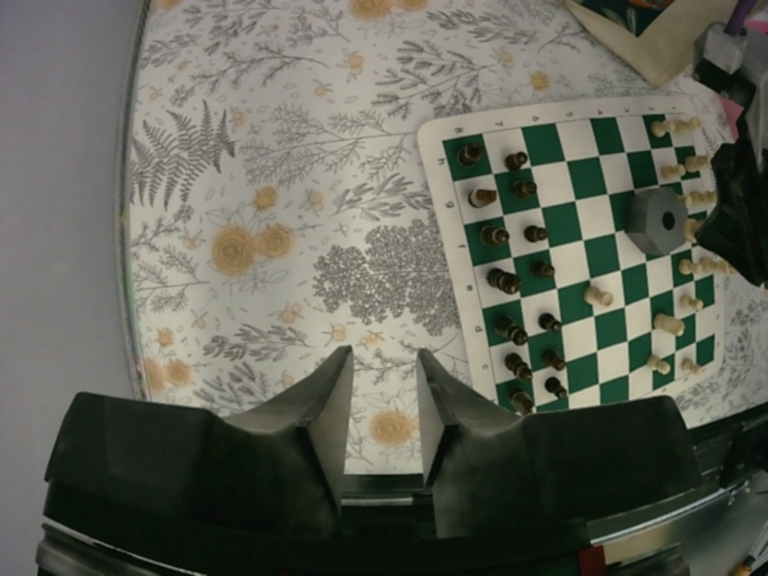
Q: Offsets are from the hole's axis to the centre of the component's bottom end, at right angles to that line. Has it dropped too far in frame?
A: Yes
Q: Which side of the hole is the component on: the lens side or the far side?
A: the lens side
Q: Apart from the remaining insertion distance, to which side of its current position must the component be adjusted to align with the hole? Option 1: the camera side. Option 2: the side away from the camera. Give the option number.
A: 2
